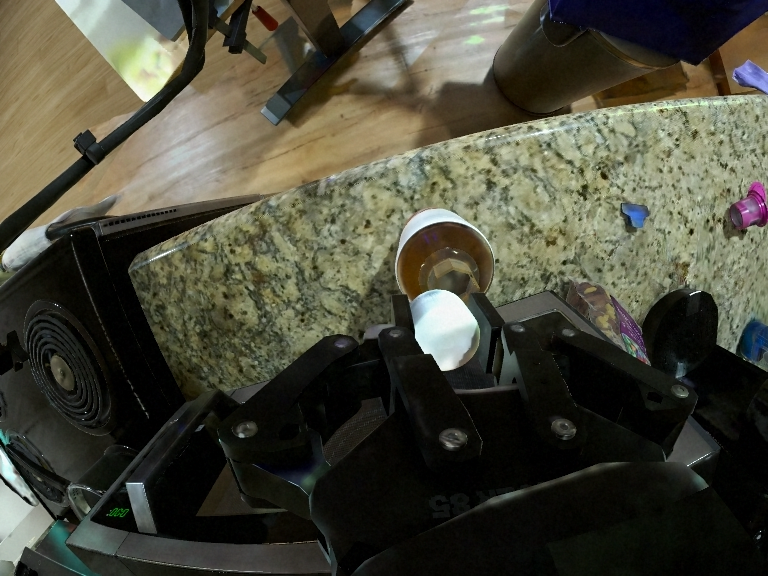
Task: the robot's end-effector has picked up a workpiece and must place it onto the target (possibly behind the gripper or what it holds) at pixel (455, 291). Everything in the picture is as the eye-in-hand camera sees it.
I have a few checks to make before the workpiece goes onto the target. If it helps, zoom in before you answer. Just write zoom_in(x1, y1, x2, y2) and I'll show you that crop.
zoom_in(380, 230, 520, 370)
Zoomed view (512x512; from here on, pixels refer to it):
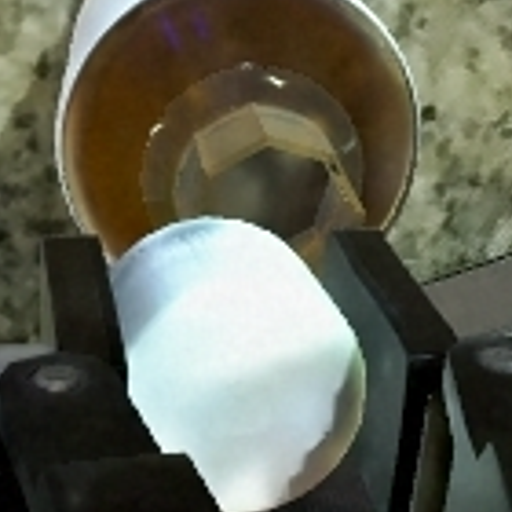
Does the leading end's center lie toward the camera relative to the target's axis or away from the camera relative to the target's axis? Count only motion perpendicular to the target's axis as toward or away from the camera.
away
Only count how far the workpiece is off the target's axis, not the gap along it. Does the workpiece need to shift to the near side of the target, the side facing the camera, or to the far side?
near
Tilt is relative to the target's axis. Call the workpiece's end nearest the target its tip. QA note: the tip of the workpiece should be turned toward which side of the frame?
Right
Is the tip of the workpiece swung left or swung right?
It's swung left.
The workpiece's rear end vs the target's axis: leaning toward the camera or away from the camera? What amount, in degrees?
away, 3 degrees
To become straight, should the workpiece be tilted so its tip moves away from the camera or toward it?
It should be tilted so its tip moves away from the camera.
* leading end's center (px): (206, 329)
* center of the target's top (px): (275, 224)
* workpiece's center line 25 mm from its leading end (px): (240, 417)
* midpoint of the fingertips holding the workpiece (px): (205, 300)
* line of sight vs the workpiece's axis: 25 degrees
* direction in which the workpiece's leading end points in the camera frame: [-0.02, -0.31, 0.95]
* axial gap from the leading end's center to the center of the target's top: 14.2 mm
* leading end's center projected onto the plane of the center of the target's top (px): (199, 292)
